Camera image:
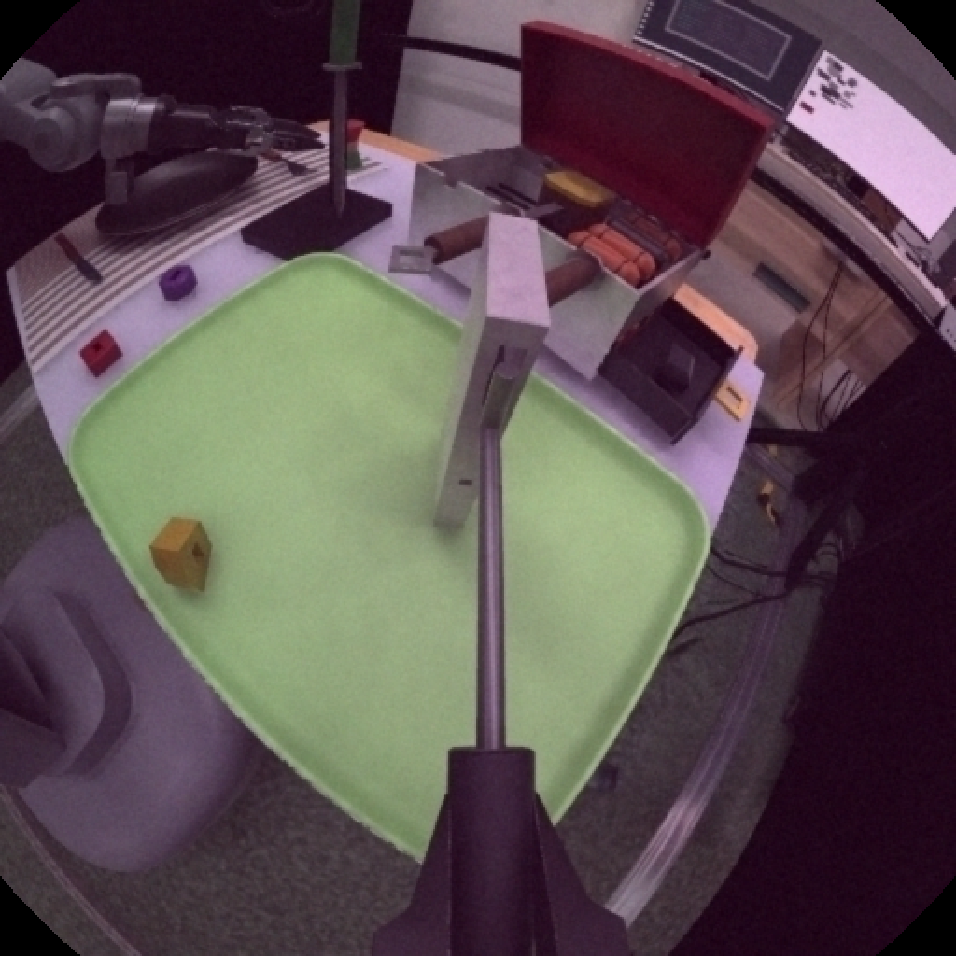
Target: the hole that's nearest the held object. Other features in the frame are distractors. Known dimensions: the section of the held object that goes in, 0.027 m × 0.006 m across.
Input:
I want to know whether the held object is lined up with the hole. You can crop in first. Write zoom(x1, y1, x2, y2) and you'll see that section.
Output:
zoom(260, 200, 850, 790)
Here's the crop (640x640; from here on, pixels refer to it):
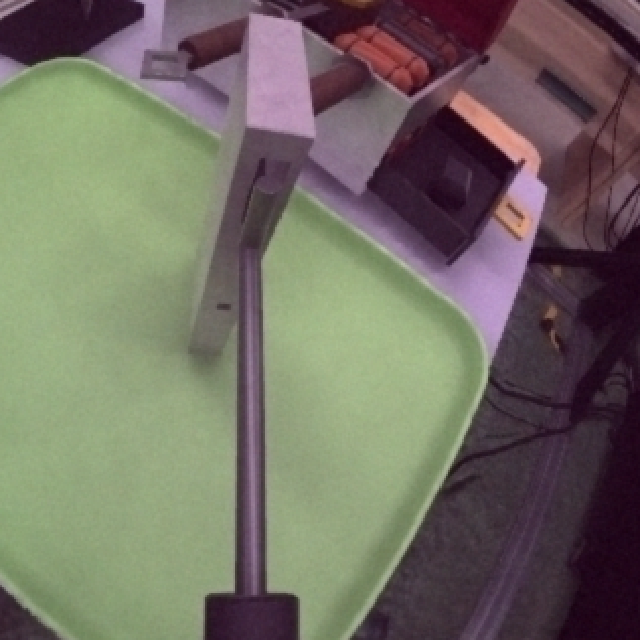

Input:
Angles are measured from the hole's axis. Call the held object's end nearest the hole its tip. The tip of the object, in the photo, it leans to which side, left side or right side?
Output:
left

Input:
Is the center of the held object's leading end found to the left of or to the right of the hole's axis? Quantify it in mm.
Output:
Left, 2 mm

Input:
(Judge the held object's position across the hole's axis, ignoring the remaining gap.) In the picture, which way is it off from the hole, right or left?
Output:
left

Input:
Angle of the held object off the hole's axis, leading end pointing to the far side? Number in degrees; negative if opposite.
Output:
5

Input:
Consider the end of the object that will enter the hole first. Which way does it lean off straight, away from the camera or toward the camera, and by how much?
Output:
Away from the camera, 5°

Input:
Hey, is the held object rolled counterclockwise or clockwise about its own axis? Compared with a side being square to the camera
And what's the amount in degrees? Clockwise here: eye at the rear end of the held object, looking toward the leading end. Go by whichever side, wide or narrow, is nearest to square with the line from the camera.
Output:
Clockwise, 12 deg
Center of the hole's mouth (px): [263, 196]
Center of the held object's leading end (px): [257, 213]
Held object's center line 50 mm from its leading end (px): [260, 397]
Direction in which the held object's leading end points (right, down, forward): [0.01, -0.85, 0.53]
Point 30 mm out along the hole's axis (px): [262, 295]
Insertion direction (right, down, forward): [0.03, -0.89, 0.46]
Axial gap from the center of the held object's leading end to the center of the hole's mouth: 6 mm
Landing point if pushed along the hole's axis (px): [257, 196]
